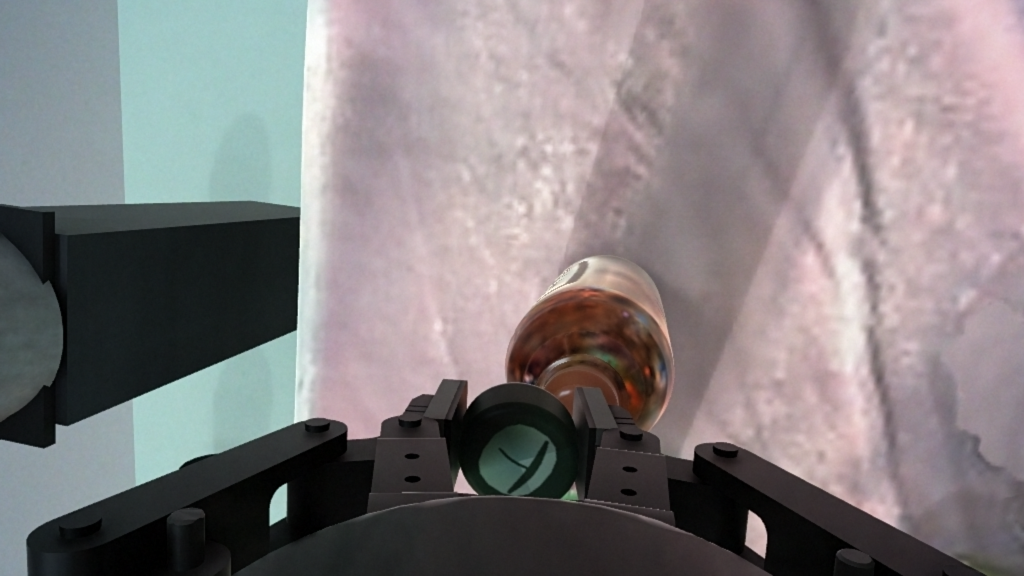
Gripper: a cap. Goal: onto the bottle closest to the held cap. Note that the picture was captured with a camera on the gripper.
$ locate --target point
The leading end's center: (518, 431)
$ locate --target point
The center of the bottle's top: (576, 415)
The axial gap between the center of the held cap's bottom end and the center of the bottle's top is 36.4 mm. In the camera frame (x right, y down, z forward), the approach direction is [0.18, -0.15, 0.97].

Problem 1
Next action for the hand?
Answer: Swing the cap's back end 9.5° left and 2.9° towards the camera, pivoting on its leading end. Shift the cap 0.0145 m right and 0.0032 m away from the camera. Then push it straight on.

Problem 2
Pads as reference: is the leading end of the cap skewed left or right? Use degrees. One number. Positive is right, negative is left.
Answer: 0.5

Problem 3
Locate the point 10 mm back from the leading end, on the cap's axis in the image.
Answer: (517, 449)

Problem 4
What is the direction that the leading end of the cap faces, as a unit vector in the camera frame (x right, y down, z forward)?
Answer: [0.04, -0.24, 0.97]

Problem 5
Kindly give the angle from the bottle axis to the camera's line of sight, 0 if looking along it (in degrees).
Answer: 20.1

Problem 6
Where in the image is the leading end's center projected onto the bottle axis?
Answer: (565, 460)

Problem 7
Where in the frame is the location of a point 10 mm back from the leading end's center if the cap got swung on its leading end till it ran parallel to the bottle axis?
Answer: (512, 445)

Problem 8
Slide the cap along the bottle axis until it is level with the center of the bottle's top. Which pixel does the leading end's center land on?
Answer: (537, 390)

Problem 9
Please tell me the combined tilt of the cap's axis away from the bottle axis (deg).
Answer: 9.9
